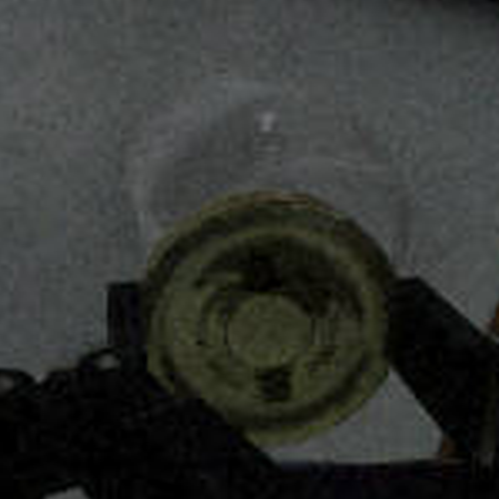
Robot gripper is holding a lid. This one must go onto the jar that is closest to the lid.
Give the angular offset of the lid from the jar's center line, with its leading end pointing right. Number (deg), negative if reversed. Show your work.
Leading end at (258, 312)
10 mm back along its center line: (267, 331)
If it were straight, that would be at (270, 330)
The difference has a component of 2.6 px left
At about 4.08 px/mm, that's 2.6 / 4.08 = 0.6 mm
Its rear end leans asin(0.6 / 10) = 3° that way, so its leading end points right
Final answer: 3

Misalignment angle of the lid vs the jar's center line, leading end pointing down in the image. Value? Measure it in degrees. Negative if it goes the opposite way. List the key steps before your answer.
Leading end at (258, 312)
10 mm back along its center line: (267, 331)
If it were straight, that would be at (270, 330)
The difference has a component of 1.0 px down in the image
At about 3.82 px/mm, that's 1.0 / 3.82 = 0.3 mm
Its rear end leans asin(0.3 / 10) = 2° that way, so its leading end points up in the image
Final answer: -2

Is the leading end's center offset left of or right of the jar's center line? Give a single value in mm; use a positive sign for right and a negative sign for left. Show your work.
Leading end at (258, 312), jar at (329, 271)
Gap along the axis ≈ 4.1 mm
Pushed straight on, it lands at (254, 306)
Its miss has a component of 72.4 px left
Scale that way ≈ 3.76 px/mm
Offset = 72.4 / 3.76 = 19.3 mm
Final answer: -19.3

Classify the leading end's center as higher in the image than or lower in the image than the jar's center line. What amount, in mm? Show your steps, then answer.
Leading end at (258, 312), jar at (329, 271)
Gap along the axis ≈ 4.1 mm
Pushed straight on, it lands at (254, 306)
Its miss has a component of 32.4 px down in the image
Scale that way ≈ 3.6 px/mm
Offset = 32.4 / 3.6 = 9.0 mm
Final answer: lower, 9.0 mm
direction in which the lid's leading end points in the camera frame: [-0.01, -0.29, 0.96]
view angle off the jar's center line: 30°
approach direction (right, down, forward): [-0.08, -0.26, 0.96]
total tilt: 4°
